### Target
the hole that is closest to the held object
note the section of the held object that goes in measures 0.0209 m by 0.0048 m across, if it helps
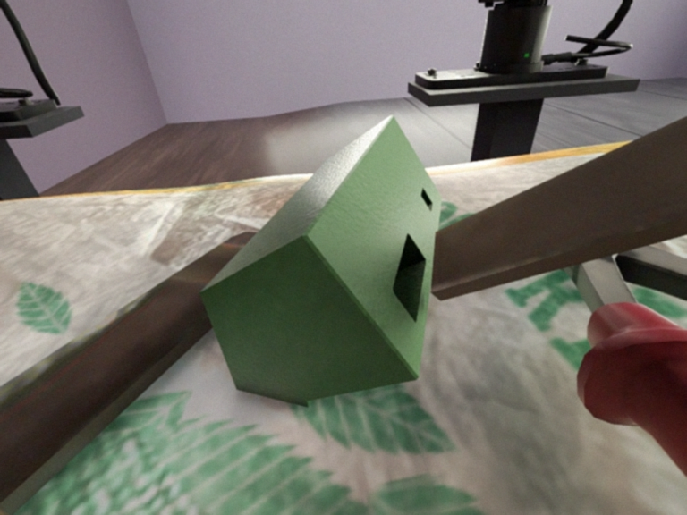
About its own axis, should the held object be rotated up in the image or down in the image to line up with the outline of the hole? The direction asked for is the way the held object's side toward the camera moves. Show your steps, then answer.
Across its leading end, its midline runs from (433, 297) to (438, 235)
Matched to the hole, that would run from (427, 290) to (444, 241)
So it's rolled about 15° down in the image
Final answer: up

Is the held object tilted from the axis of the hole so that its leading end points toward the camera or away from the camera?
away

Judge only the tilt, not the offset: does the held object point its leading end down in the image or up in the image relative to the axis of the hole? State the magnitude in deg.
0°

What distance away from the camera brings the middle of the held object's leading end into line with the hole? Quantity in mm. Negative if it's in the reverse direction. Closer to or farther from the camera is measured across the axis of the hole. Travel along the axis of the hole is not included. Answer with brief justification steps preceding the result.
Leading end at (436, 264), hole at (411, 273)
Gap along the axis ≈ 5.2 mm
Pushed straight in, it lands at (419, 270)
Its miss has a component of 8.0 px away from the camera
Scale that way ≈ 1.41 px/mm
Offset = 8.0 / 1.41 = 5.7 mm
Final answer: -5.7
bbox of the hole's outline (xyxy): [392, 231, 426, 323]
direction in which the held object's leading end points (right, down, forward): [-0.65, 0.33, 0.69]
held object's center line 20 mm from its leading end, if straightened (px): (513, 235)
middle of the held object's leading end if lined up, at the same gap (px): (429, 266)
